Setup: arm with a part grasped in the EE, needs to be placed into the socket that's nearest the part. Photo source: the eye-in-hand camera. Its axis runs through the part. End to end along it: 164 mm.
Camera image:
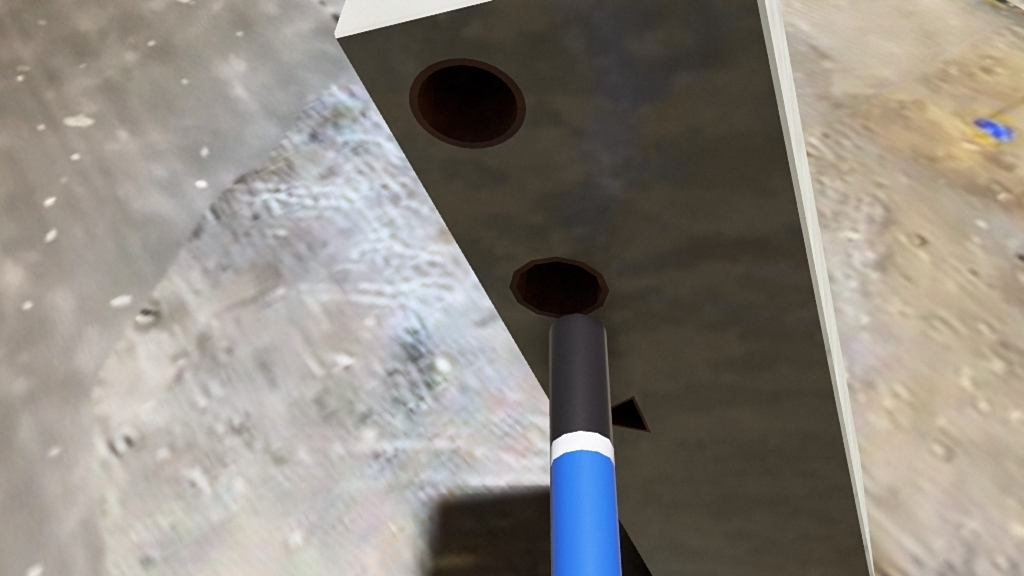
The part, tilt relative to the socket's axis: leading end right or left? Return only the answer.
Left

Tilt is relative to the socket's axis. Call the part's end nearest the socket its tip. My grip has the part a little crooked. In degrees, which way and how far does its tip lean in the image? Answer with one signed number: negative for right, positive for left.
5.0°

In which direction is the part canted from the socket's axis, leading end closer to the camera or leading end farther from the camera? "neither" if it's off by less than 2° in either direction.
Farther

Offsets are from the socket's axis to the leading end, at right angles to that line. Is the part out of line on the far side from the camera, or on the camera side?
On the far side from the camera, 3.7 mm.

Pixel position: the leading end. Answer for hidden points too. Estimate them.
[576, 324]

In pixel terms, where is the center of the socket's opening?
[558, 289]

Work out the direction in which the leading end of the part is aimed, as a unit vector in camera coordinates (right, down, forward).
[0.02, -0.72, 0.69]

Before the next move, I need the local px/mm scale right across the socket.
7.6

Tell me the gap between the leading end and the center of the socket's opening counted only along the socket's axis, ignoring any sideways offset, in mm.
2.8 mm

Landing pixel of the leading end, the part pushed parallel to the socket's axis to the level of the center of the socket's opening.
[578, 307]

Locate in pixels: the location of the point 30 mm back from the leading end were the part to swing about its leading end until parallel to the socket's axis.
[559, 535]

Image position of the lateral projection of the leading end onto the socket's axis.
[557, 305]
